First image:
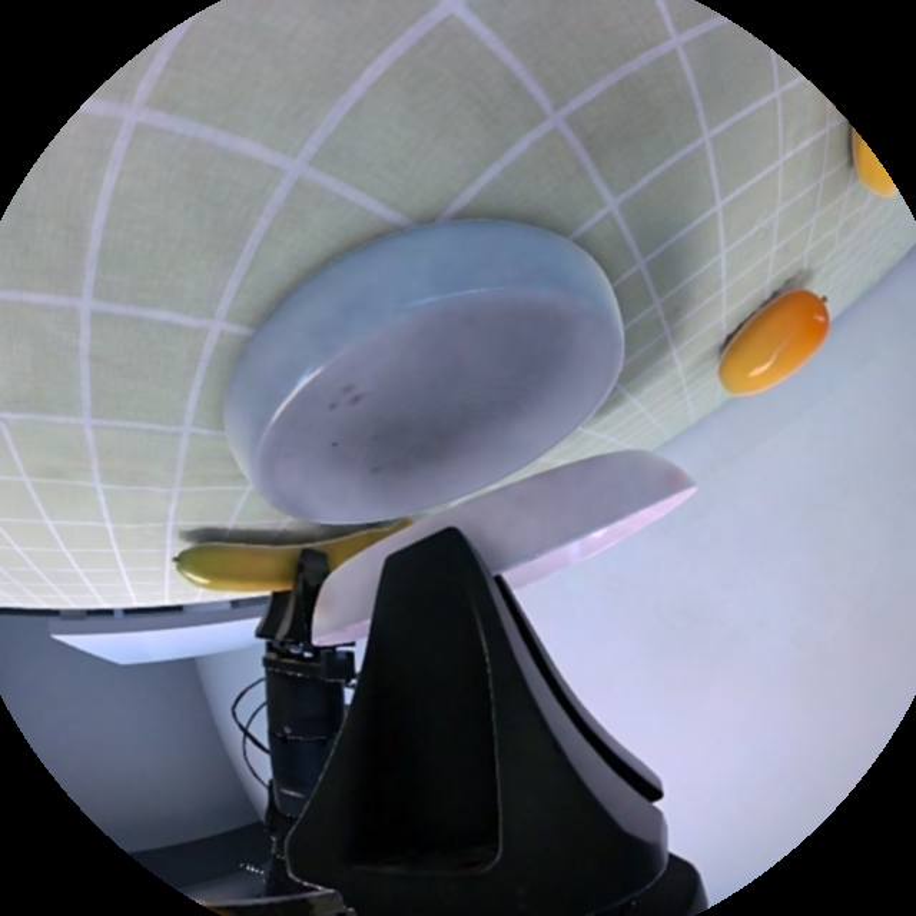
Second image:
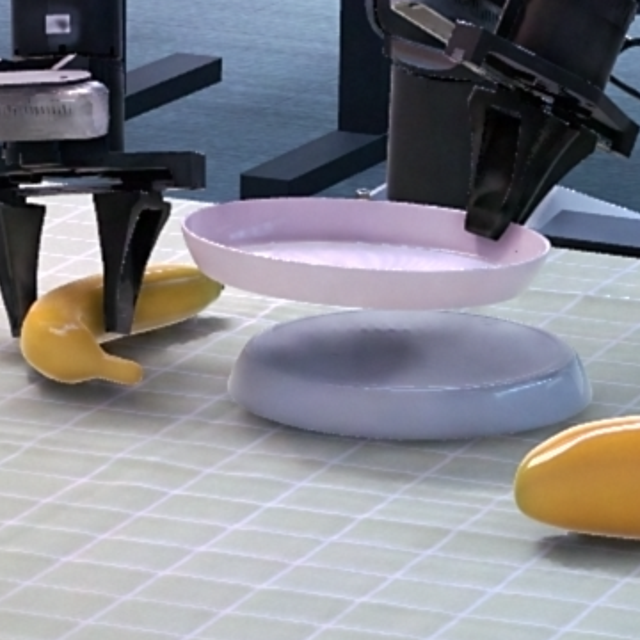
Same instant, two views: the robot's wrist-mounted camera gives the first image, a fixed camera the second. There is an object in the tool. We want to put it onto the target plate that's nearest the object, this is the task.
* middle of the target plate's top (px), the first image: (456, 449)
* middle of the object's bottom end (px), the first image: (496, 542)
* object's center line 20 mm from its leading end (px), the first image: (512, 581)
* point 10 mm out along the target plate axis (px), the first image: (464, 469)
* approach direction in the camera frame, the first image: [-0.37, -0.86, 0.36]
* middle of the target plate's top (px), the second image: (411, 347)
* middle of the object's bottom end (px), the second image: (363, 276)
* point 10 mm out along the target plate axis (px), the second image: (411, 328)
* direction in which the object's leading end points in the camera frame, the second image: [-0.08, 0.97, 0.22]
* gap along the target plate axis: 40.3 mm
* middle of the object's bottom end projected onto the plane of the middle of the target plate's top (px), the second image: (362, 354)
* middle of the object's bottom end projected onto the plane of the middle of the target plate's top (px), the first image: (465, 469)

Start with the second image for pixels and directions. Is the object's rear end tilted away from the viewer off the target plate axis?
yes

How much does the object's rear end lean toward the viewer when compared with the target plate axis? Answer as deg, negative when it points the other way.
-3

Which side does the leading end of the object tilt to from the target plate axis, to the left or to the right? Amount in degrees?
left, 3°

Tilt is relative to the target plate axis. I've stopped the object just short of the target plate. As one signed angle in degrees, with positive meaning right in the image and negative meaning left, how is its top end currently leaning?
3°

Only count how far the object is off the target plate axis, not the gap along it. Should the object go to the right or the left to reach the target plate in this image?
The right

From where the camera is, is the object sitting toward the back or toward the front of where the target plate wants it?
front
